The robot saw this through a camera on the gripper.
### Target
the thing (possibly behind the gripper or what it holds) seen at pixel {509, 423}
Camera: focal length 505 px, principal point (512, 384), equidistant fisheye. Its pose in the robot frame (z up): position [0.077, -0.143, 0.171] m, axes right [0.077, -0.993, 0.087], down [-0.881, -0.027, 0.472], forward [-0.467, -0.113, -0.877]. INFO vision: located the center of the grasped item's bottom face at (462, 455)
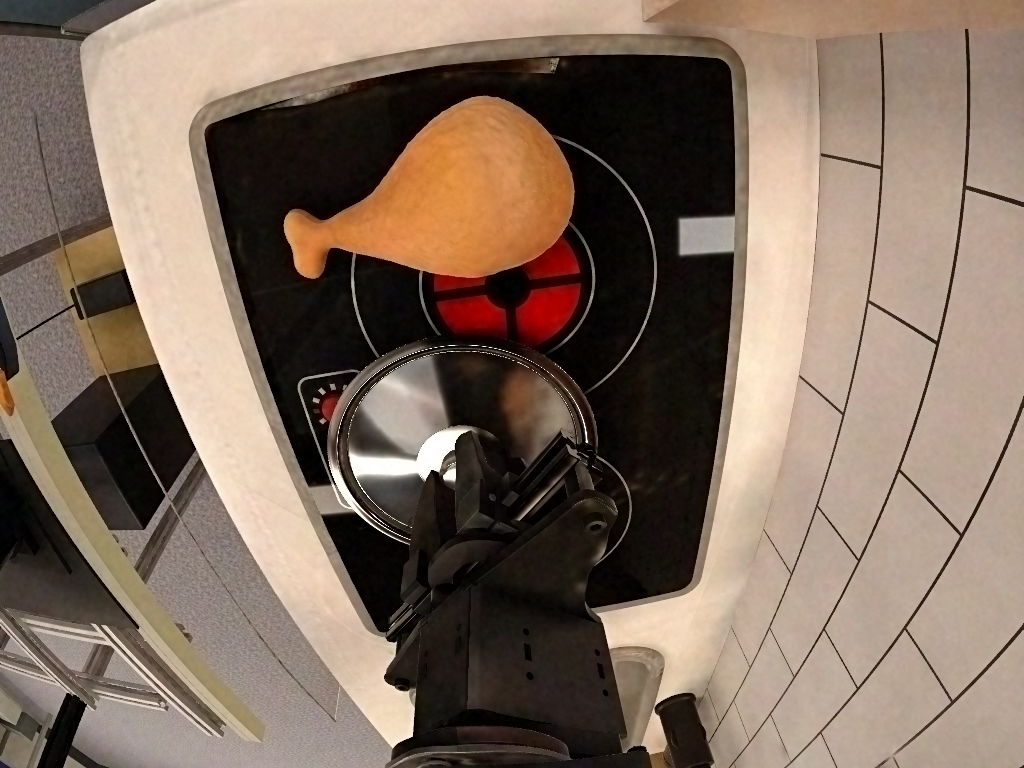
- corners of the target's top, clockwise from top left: (199, 126), (731, 57), (691, 588), (377, 633)
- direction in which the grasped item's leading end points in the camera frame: [-0.10, -0.48, 0.87]
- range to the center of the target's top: 19.9 cm
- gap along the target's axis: 16.6 mm
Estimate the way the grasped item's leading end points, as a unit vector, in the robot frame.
[0.01, 0.01, -1.00]
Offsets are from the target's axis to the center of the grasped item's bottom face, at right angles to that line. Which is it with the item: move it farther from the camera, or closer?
Move it closer to the camera, 1.4 mm.
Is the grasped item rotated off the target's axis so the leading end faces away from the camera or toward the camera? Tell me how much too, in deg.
1° toward
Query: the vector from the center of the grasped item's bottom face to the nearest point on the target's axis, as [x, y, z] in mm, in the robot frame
[3.6, -18.6, 0.0]
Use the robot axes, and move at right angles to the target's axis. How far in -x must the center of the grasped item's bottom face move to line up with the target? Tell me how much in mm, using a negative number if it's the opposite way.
-3.6
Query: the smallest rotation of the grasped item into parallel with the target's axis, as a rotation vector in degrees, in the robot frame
[-1, 1, 0]
